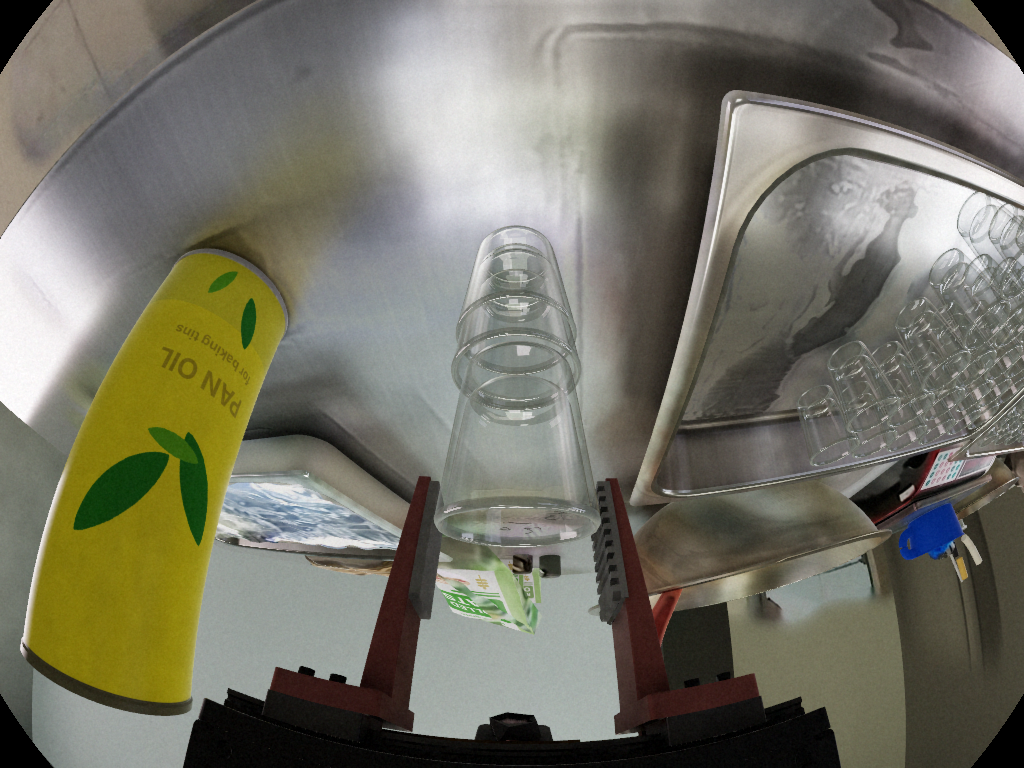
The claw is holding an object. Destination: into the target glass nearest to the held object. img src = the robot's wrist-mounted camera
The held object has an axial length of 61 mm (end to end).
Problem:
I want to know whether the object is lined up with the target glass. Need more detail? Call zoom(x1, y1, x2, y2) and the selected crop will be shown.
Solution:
zoom(310, 230, 700, 620)
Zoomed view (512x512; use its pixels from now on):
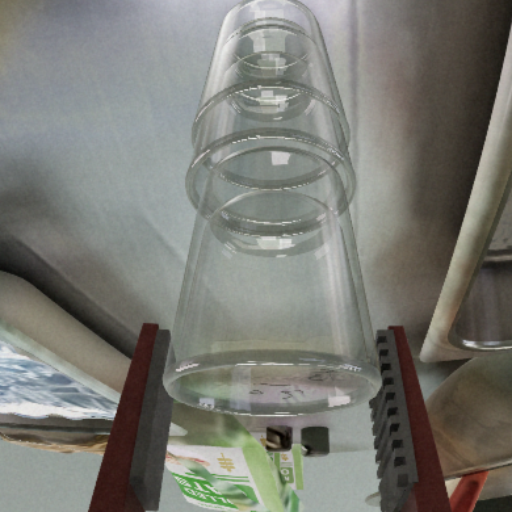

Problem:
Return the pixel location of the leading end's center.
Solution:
x=273, y=187

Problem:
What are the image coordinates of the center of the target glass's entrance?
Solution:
x=270, y=193

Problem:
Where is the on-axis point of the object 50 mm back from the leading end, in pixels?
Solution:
x=273, y=354

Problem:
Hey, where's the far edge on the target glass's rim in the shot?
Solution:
x=271, y=235

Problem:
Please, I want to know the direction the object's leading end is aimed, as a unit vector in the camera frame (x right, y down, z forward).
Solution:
[0.01, -0.82, 0.57]

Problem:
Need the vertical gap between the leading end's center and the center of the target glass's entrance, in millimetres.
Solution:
3 mm

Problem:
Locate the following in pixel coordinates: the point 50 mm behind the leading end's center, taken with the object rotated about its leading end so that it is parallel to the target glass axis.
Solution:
x=274, y=353

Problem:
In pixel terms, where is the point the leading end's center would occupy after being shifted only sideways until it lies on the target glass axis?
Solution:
x=270, y=201

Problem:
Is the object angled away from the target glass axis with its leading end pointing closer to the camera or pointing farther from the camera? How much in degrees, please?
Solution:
Closer, 1°

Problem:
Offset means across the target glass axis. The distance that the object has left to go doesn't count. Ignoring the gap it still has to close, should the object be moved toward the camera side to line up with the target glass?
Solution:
No

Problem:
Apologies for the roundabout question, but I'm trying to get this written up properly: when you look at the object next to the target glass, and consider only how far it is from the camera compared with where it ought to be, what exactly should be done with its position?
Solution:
Move it farther from the camera

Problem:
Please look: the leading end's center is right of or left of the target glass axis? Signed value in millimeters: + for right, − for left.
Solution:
1

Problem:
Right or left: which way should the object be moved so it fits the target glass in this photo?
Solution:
left

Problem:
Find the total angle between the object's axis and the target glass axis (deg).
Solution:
1°
